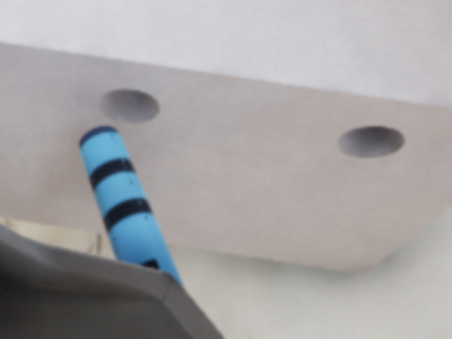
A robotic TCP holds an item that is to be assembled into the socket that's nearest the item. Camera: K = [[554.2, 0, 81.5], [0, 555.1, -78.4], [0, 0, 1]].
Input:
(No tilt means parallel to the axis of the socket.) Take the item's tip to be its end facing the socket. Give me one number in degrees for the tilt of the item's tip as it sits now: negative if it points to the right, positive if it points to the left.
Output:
+24°
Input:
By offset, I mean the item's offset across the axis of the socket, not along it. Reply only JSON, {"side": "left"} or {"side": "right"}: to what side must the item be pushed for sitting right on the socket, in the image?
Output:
{"side": "right"}
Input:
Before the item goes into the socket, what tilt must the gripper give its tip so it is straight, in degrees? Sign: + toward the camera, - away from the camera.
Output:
+6°
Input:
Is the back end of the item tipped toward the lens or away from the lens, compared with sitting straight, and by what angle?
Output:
Toward the lens, 6°
